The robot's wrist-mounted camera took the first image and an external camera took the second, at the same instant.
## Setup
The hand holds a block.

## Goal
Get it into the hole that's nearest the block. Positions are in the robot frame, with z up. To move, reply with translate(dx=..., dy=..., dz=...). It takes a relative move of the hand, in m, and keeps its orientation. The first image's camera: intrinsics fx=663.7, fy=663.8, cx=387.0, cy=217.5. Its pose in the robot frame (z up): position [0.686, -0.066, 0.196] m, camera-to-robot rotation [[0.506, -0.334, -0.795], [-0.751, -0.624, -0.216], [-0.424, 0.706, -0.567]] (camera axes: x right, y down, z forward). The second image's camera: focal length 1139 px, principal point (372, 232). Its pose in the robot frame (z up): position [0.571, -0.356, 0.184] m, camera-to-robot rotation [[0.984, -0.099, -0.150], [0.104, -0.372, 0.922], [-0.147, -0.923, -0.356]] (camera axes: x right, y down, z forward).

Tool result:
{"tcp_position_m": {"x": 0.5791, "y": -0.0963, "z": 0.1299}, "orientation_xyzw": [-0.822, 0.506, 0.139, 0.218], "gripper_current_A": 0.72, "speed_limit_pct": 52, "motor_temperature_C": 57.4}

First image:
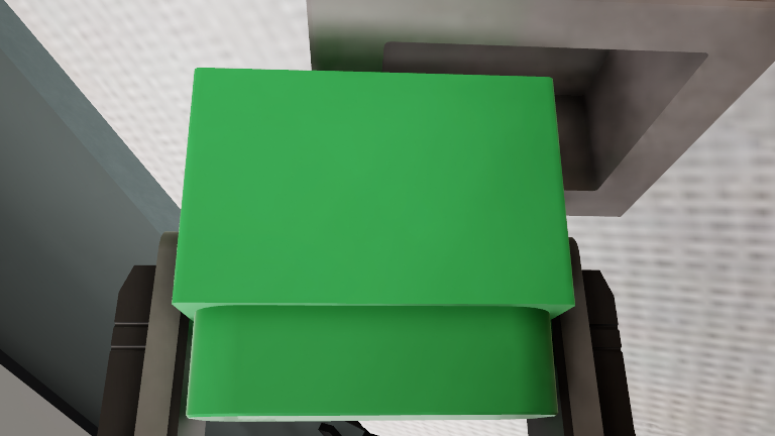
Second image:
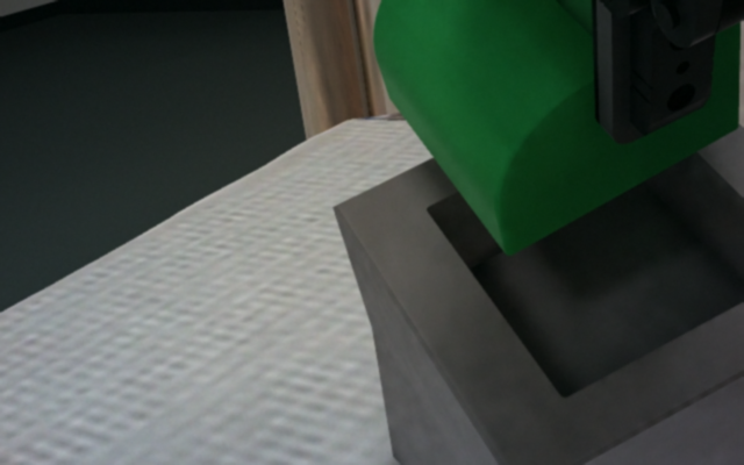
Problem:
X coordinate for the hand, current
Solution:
0.5791 m
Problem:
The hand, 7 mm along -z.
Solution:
translate(dx=0.0000, dy=0.0000, dz=-0.0070)
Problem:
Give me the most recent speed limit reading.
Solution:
52%
